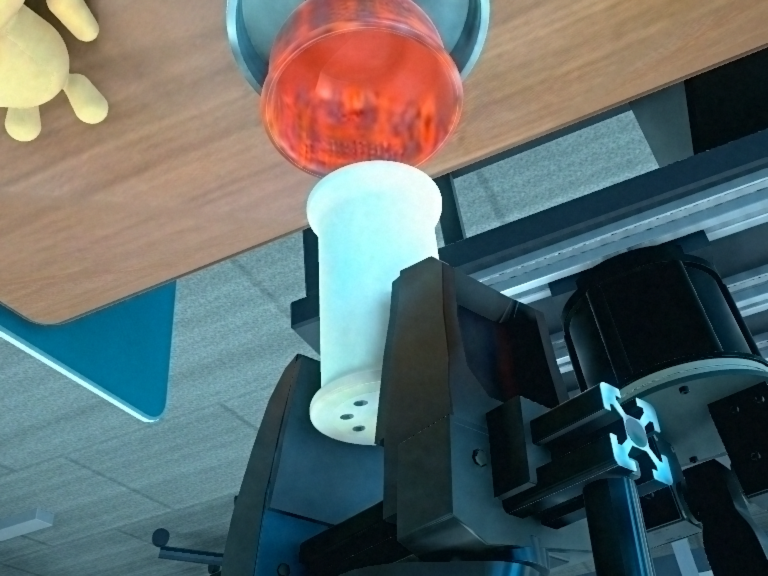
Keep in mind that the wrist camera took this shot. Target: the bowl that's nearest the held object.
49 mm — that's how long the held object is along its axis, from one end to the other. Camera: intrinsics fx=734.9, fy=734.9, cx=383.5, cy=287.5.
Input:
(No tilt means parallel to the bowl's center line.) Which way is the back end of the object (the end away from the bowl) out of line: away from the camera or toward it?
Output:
Away from the camera
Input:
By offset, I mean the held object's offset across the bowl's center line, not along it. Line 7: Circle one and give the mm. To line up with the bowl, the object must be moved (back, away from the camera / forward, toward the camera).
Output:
Forward, toward the camera, 5.3 mm
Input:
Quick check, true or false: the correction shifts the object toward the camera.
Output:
True
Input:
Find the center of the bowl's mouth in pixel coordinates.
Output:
(363, 112)
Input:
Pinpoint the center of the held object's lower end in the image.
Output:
(374, 206)
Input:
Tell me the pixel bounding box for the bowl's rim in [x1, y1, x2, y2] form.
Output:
[271, 31, 454, 179]
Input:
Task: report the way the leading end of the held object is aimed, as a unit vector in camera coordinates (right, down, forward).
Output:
[-0.07, -0.83, 0.55]
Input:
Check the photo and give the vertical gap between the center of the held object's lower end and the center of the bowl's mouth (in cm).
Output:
2.52
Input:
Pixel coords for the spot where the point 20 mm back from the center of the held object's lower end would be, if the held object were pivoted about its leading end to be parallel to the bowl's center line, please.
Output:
(383, 278)
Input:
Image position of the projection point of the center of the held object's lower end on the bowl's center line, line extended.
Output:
(373, 189)
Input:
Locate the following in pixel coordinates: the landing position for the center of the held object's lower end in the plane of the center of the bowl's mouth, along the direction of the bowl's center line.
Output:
(364, 130)
